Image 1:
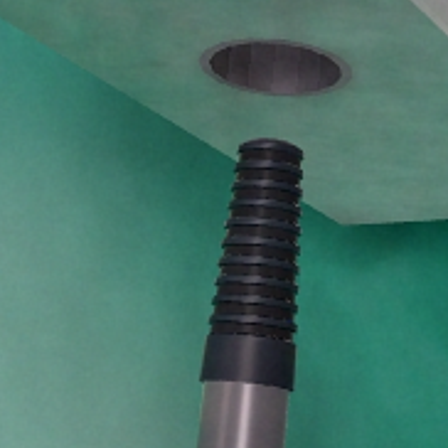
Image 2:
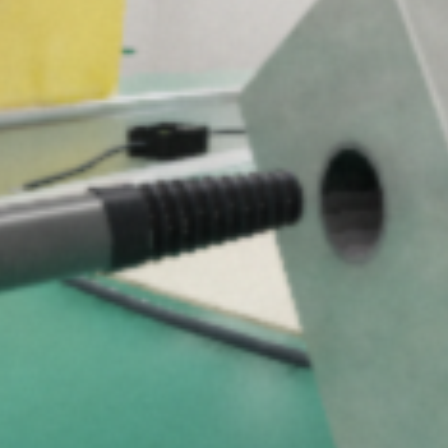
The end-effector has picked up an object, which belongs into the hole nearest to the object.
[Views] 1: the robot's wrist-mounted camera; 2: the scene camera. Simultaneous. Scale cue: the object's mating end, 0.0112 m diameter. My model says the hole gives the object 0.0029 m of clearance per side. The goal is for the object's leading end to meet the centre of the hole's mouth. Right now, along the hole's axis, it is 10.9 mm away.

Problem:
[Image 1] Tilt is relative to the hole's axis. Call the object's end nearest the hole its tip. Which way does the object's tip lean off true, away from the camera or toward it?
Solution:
Toward
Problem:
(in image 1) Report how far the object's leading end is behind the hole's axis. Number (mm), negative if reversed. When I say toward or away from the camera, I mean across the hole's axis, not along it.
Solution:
-2.0
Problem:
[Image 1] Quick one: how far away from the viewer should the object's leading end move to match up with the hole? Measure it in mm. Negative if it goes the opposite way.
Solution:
2.0
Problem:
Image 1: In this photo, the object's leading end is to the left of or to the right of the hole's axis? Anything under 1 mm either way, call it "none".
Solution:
none
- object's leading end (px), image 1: (271, 143)
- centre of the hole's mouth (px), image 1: (275, 69)
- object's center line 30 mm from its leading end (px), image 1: (247, 378)
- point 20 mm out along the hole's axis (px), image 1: (259, 216)
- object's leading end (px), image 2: (293, 196)
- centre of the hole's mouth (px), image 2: (351, 203)
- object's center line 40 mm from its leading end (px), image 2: (33, 243)
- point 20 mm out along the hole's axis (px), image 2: (238, 213)
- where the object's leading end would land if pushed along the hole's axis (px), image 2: (353, 191)
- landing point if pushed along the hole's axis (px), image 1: (280, 63)
